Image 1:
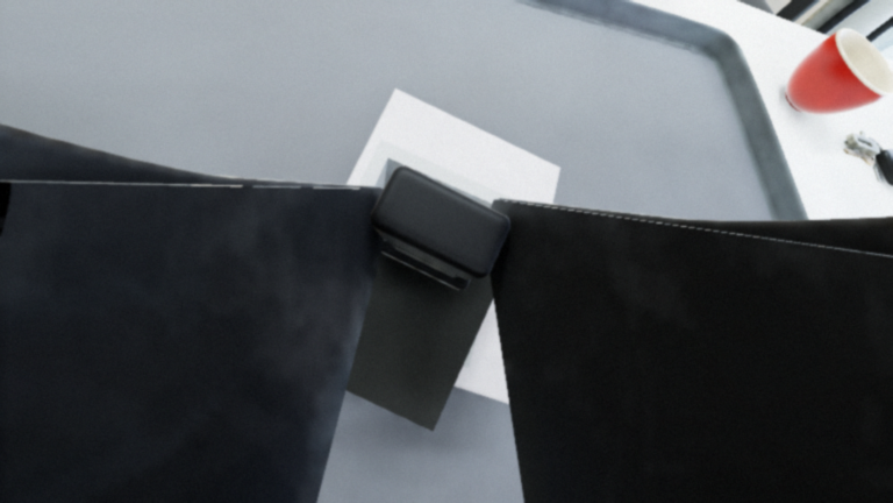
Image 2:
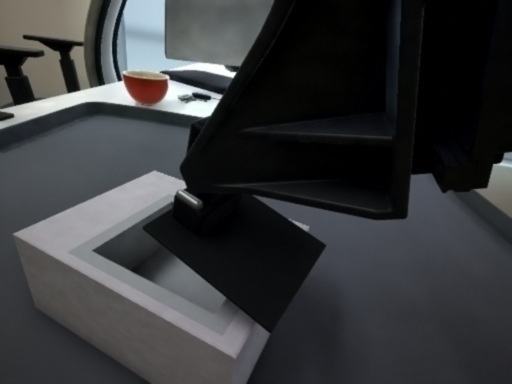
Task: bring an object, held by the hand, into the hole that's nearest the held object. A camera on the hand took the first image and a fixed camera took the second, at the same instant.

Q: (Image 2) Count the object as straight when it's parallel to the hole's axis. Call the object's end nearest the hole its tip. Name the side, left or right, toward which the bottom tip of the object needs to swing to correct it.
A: right
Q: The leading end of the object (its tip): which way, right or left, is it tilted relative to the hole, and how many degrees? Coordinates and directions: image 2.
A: Left, 8°
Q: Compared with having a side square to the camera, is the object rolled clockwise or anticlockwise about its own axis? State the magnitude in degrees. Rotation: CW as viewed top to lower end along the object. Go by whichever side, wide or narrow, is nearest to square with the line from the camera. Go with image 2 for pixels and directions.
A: clockwise, 19°
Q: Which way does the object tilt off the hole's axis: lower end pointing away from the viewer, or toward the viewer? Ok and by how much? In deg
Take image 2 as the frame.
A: away, 12°
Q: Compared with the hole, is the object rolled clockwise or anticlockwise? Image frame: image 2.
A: clockwise
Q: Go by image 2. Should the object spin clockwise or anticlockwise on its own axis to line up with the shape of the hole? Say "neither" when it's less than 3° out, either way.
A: anticlockwise
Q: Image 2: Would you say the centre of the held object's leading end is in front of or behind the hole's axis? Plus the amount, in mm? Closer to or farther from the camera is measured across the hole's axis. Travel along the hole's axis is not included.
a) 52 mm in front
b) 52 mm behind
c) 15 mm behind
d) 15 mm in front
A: d
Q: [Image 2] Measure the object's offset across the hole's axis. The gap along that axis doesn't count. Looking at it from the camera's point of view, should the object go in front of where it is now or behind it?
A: behind
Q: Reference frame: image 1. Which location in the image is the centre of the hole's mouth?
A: (421, 245)
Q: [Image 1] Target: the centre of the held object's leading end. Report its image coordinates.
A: (403, 305)
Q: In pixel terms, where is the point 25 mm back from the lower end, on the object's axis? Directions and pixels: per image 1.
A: (398, 311)
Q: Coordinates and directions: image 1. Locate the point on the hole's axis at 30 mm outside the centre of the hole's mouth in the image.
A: (436, 223)
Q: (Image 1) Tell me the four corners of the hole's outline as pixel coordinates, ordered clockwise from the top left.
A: (387, 157), (498, 206), (459, 344), (322, 296)
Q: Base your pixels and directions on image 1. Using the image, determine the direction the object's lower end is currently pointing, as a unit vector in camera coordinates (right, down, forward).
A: [-0.08, 0.11, 0.99]
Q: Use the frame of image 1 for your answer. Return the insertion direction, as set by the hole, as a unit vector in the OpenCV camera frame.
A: [-0.26, 0.27, 0.93]
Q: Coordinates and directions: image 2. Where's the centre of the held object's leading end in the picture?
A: (241, 238)
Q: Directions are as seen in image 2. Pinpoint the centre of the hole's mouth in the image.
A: (188, 244)
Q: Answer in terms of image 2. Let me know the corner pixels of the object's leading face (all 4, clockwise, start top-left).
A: (141, 229), (223, 178), (325, 247), (270, 334)
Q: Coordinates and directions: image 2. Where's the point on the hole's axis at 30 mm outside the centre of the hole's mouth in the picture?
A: (190, 198)
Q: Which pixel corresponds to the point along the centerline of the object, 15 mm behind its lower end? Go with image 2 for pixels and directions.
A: (249, 218)
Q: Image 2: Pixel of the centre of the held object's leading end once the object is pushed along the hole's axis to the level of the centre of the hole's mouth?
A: (237, 266)
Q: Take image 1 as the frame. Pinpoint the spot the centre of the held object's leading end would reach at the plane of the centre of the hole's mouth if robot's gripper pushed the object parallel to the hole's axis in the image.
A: (397, 309)
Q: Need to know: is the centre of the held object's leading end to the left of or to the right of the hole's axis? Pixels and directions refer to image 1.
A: left
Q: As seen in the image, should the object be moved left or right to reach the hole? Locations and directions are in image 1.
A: Right
